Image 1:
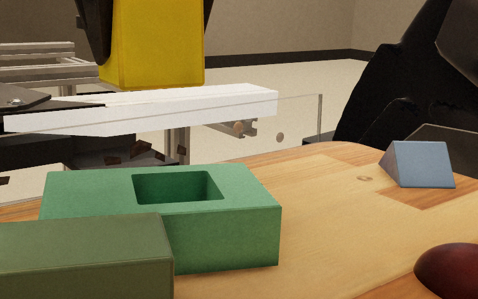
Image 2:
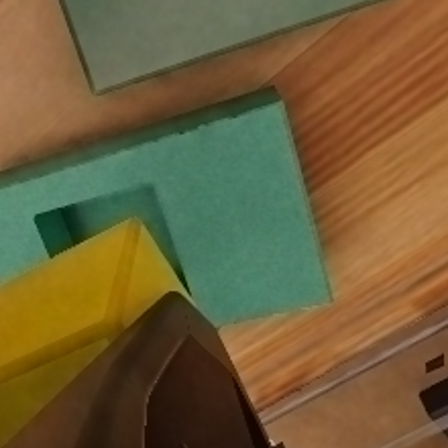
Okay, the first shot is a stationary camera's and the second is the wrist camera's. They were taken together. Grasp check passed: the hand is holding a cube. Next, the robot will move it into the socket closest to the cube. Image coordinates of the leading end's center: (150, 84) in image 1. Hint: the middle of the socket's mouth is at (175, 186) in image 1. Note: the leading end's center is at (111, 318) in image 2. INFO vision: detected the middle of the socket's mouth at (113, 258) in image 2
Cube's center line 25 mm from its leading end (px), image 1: (147, 9)
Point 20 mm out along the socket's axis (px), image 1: (175, 134)
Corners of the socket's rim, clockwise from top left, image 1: (130, 174), (206, 170), (225, 199), (137, 205)
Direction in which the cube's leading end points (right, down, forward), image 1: [0.01, 0.97, 0.23]
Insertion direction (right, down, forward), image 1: [-0.04, 0.96, 0.28]
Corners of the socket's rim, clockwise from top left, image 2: (31, 215), (152, 180), (193, 301), (78, 327)
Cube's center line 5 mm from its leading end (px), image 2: (107, 336)
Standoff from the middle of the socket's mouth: 40 mm
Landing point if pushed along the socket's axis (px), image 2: (143, 229)
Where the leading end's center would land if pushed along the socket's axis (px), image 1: (151, 192)
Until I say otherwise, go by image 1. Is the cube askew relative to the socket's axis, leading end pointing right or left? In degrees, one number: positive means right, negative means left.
+2
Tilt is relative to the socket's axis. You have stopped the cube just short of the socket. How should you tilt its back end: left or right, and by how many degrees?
Right, 2°
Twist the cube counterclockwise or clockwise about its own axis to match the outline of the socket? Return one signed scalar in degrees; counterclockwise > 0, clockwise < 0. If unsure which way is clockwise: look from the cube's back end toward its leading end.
-12
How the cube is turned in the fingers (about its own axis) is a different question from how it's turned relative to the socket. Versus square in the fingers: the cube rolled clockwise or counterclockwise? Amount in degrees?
Clockwise, 3 degrees
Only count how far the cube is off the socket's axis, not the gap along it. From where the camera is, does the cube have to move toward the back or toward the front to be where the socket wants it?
back
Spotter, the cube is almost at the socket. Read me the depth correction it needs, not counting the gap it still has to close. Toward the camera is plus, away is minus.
-6 mm
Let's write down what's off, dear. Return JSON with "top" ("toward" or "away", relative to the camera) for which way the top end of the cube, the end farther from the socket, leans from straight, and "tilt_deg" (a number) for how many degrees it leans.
{"top": "away", "tilt_deg": 4}
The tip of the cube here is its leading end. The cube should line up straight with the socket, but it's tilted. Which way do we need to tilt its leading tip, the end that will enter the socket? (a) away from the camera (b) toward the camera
a
